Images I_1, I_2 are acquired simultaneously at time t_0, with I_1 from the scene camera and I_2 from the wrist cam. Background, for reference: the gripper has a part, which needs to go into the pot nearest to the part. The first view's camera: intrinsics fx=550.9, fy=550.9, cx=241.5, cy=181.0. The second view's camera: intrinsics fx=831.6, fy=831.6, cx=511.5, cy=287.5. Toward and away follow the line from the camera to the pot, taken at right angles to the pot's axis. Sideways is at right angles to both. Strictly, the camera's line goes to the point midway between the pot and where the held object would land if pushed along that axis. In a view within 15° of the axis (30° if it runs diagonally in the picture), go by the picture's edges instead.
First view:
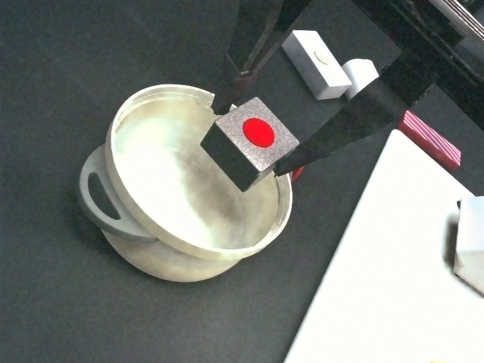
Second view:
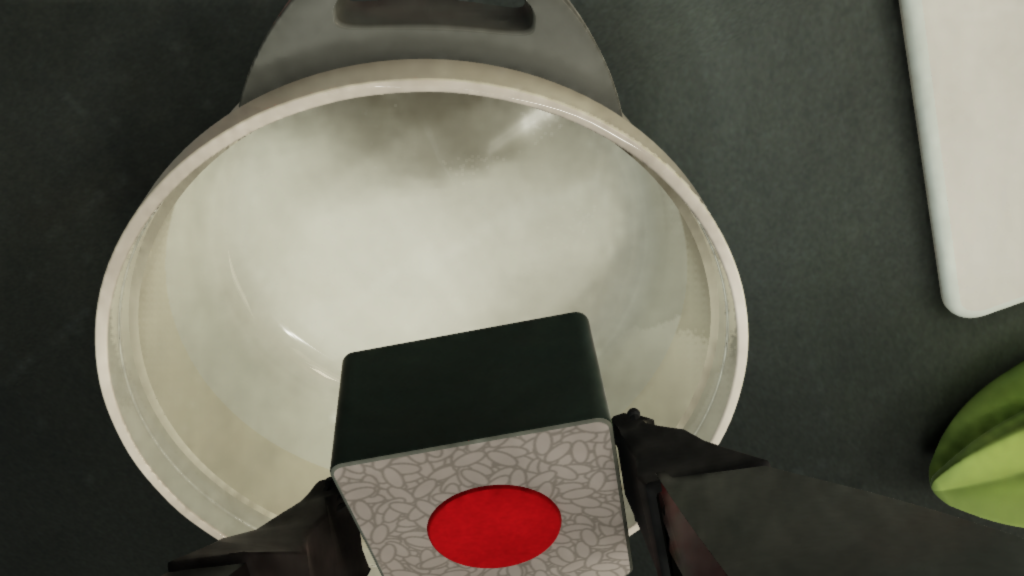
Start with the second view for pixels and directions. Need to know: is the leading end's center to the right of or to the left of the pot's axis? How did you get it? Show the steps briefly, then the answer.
Leading end at x=486, y=410, pot at x=433, y=390
Gap along the axis ≈ 16.1 mm
Pushed straight in, it lands at x=481, y=349
Its miss has a component of 49.6 px to the right
Scale that way ≈ 5.61 px/mm
Offset = 49.6 / 5.61 = 8.8 mm
Final answer: right

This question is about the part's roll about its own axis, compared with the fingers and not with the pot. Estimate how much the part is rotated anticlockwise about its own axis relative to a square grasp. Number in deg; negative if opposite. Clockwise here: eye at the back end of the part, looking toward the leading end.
-1

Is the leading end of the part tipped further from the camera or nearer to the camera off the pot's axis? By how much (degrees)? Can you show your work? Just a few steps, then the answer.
Leading end at x=486, y=410
20 mm back along its center line: x=494, y=515
If it were straight, that would be at x=493, y=504
The difference has a component of 11.6 px further from the camera
At about 4.98 px/mm, that's 11.6 / 4.98 = 2.3 mm
Its back end leans asin(2.3 / 20) = 7° that way, so its leading end points nearer to the camera
Final answer: nearer, 7 degrees

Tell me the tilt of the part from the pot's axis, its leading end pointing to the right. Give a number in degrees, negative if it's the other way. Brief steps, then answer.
Leading end at x=486, y=410
20 mm back along its center line: x=494, y=515
If it were straight, that would be at x=493, y=504
The difference has a component of 1.1 px to the right
At about 7.12 px/mm, that's 1.1 / 7.12 = 0.2 mm
Its back end leans asin(0.2 / 20) = 1° that way, so its leading end points to the left
Final answer: -1

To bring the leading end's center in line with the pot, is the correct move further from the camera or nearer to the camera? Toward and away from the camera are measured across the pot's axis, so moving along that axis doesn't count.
further
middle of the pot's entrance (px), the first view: x=208, y=161
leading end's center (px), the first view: x=241, y=154
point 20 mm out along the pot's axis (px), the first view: x=225, y=141
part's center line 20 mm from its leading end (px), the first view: x=257, y=134
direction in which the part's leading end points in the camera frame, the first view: [-0.42, 0.50, 0.76]
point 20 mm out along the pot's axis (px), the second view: x=432, y=470
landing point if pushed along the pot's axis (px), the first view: x=227, y=170

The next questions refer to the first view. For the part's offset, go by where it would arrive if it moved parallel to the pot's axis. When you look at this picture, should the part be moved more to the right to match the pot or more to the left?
left
